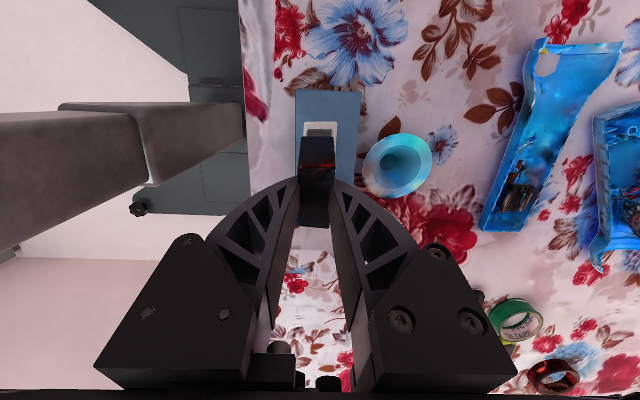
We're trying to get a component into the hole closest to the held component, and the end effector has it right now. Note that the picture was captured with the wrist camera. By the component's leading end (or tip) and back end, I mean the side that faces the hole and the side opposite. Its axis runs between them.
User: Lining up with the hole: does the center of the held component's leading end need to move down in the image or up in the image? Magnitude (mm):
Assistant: Down, 4.3 mm
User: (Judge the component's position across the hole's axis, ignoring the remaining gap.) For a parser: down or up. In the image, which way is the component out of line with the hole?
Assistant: up
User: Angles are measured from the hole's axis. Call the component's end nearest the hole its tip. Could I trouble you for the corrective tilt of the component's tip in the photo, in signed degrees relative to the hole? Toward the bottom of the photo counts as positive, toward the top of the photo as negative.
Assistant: +21.6°
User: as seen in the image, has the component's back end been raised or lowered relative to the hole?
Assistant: it's been lowered.
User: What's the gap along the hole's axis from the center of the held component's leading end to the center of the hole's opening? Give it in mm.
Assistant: Can't tell exactly from nearly end-on: about 31 to 50 mm. A side view would settle it.
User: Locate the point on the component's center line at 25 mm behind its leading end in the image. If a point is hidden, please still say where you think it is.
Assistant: (313, 199)
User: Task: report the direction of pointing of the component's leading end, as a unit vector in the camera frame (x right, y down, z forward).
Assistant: [0.00, -0.69, 0.72]
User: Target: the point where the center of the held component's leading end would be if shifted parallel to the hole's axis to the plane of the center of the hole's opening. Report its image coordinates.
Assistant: (314, 154)
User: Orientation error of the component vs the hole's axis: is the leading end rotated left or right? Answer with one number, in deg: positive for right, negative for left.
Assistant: +1.2
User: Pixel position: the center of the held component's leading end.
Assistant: (314, 169)
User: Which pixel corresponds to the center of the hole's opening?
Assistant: (317, 160)
